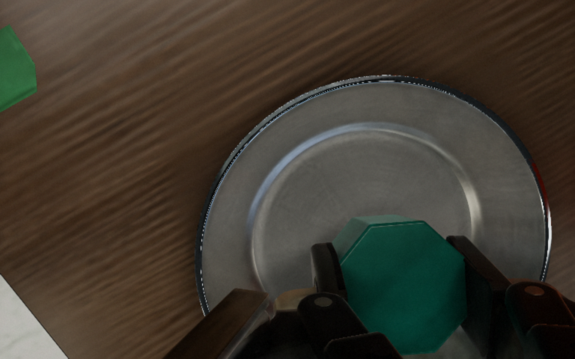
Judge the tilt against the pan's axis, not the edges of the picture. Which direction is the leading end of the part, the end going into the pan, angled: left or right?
right
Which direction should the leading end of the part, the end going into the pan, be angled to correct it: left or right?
left
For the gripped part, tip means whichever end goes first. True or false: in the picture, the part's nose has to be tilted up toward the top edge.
True
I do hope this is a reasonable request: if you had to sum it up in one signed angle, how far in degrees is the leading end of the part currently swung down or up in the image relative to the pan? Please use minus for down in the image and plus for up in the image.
-14°
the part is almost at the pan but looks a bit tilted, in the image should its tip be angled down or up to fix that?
its tip should be angled up.
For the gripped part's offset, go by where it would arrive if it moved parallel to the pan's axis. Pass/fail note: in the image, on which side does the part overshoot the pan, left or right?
Left
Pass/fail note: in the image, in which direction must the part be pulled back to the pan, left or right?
Right
